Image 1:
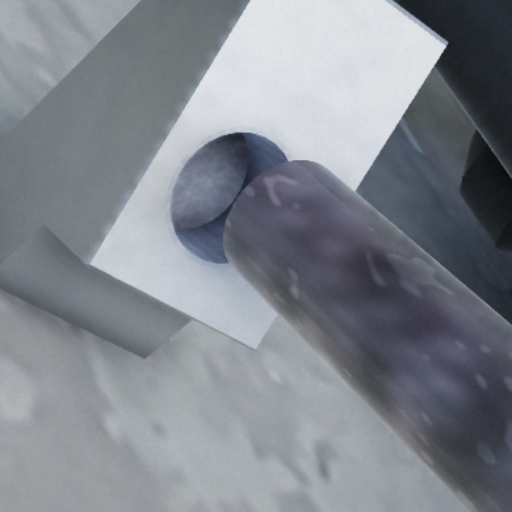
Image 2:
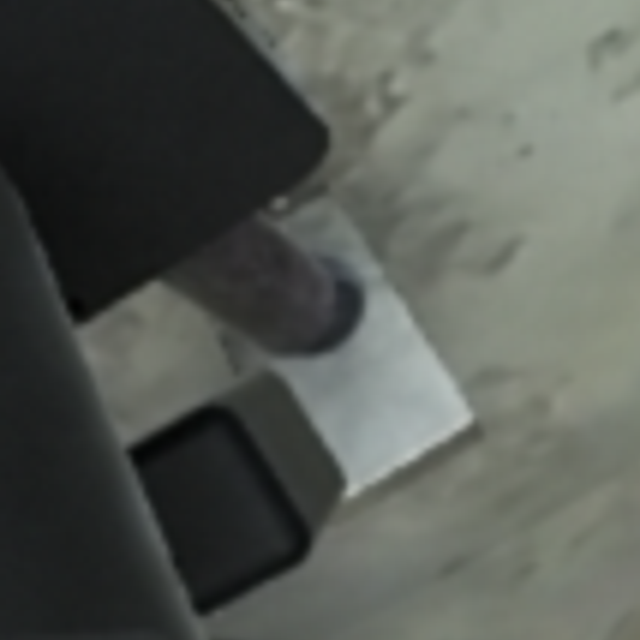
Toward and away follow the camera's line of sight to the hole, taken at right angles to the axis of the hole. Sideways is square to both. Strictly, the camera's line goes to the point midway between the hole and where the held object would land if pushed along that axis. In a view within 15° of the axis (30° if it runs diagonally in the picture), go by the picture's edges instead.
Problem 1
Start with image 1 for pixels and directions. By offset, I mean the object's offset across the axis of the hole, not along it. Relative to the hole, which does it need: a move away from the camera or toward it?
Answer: toward
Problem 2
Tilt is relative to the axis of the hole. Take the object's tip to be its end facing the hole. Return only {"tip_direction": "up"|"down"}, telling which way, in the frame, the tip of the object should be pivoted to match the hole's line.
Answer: {"tip_direction": "down"}
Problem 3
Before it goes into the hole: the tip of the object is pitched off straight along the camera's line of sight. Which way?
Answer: Toward the lens
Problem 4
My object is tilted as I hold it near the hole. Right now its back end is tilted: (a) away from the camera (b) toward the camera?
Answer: a
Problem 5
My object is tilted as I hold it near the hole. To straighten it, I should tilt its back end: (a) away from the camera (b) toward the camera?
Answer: b
